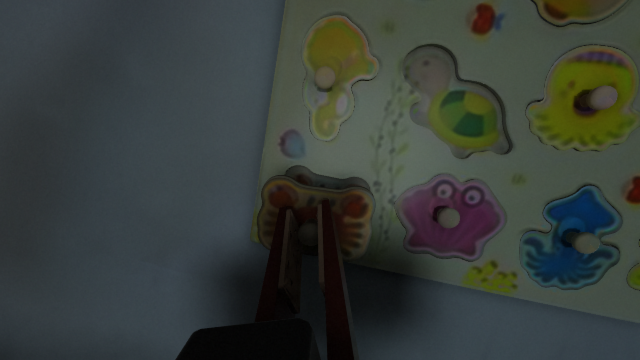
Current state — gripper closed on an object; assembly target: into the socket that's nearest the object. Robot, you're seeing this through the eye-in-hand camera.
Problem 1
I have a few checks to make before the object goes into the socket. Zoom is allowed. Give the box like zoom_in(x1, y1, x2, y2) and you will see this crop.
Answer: zoom_in(250, 90, 450, 290)
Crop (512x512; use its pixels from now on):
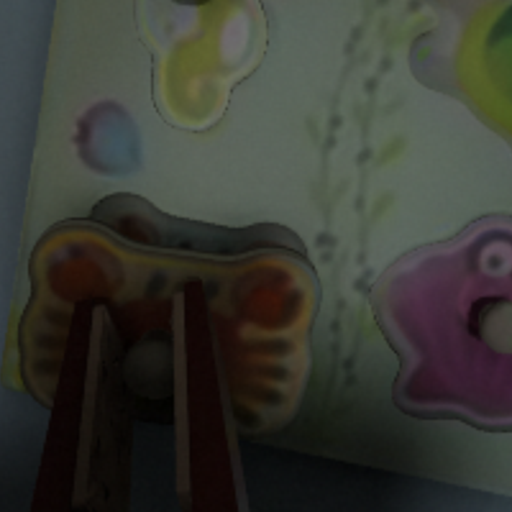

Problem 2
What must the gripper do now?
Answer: Swing the object's tail end 3° to the left and 16° toward the top of the picture, pivoting on its leading end. Twist it 3° clockwise, as seen from its tail end. Move the object 1.0 mm to the right. Then slide it straight in.

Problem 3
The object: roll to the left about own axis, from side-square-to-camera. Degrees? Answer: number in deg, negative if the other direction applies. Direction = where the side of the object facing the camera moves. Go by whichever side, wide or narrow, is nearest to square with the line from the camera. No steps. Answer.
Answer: -3
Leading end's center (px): [168, 328]
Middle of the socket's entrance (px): [186, 293]
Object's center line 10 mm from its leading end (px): [165, 356]
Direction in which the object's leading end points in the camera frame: [0.04, -0.39, 0.92]
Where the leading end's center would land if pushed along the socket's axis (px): [182, 294]
